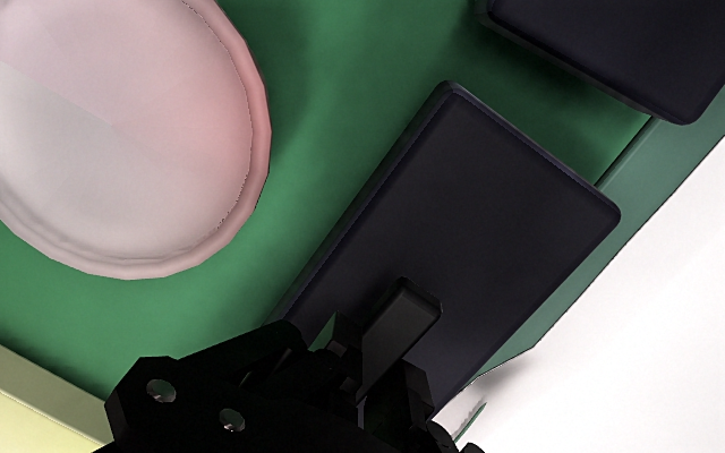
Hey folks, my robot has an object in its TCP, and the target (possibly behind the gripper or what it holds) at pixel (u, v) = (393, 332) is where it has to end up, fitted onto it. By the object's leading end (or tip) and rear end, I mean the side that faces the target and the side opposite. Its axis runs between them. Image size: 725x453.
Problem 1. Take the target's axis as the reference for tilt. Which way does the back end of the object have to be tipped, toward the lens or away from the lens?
Toward the lens
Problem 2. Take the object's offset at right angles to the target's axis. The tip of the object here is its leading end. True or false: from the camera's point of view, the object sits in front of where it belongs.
True
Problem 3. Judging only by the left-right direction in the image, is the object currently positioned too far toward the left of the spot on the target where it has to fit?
Yes
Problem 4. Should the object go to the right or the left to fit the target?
It should go to the right.
